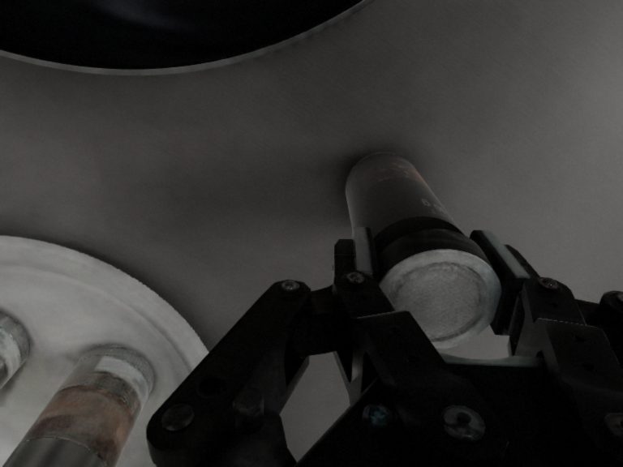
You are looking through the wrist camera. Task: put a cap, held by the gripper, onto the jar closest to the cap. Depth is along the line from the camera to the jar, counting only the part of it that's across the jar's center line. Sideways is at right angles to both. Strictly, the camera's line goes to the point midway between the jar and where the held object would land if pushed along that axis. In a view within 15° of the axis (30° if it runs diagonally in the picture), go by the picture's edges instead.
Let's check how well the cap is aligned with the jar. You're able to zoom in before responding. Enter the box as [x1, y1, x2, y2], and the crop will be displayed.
[290, 140, 550, 400]
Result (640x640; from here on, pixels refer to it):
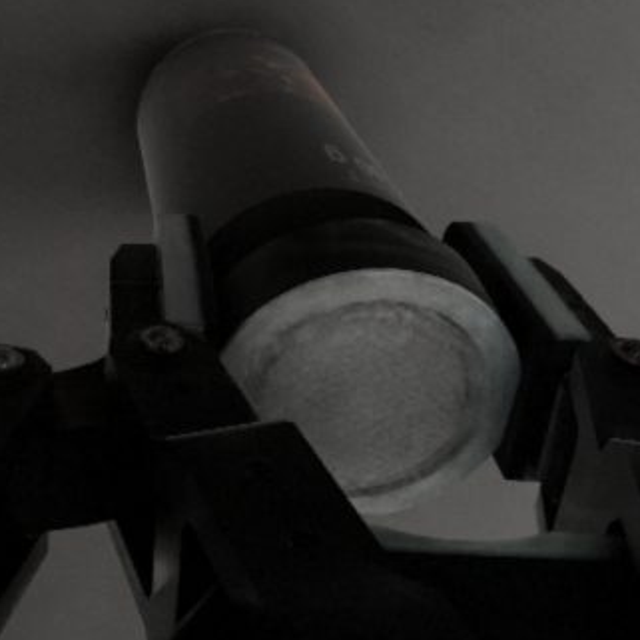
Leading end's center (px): (340,345)
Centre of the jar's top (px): (312,314)
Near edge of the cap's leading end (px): (289,232)
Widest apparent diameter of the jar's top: 278 px
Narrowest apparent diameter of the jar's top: 234 px
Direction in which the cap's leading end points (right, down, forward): [0.02, -0.50, 0.86]
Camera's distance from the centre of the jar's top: 16.1 cm
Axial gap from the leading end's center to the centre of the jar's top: 8.8 mm
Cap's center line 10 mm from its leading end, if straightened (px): (358,385)
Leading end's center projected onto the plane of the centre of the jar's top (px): (325,314)

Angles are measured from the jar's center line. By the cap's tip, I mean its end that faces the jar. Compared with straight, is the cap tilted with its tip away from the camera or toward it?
It's tilted with its tip toward the camera.

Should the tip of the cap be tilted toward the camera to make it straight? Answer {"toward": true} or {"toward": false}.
{"toward": false}

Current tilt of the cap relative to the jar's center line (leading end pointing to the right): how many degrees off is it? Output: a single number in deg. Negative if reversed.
3

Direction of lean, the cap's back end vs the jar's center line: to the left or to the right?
Left
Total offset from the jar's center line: 1.9 mm
